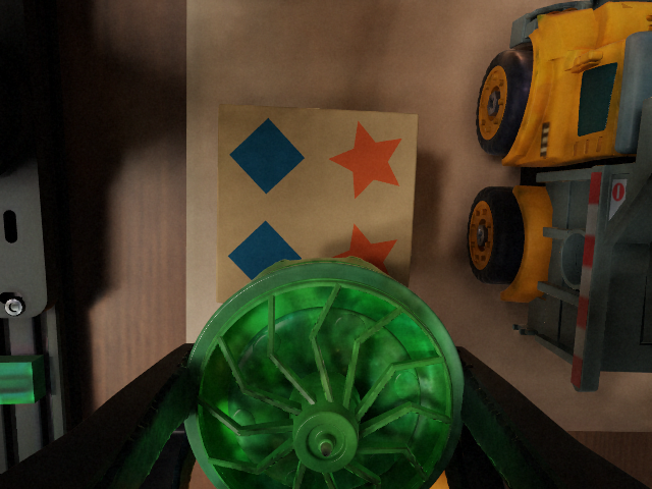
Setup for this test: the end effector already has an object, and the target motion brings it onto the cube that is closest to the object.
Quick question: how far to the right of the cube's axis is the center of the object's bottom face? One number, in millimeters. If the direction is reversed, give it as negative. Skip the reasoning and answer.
1

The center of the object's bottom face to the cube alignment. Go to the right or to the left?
Left

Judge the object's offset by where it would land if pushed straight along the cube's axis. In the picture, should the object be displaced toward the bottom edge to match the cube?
No

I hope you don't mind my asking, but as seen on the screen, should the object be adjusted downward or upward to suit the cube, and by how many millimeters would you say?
Upward, 33 mm
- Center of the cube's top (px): x=316, y=209
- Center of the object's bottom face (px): x=323, y=360
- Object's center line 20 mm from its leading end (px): x=324, y=400
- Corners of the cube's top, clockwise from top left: x=216, y=101, x=421, y=111, x=409, y=310, x=213, y=304
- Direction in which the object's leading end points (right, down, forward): [-0.02, -0.12, 0.99]

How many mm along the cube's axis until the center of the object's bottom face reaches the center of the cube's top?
Hard to tell from nearly end-on: about 5 to 18 mm. A side view would settle it.
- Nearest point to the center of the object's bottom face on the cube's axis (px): x=317, y=211
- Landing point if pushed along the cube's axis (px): x=321, y=340
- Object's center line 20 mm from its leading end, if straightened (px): x=326, y=399
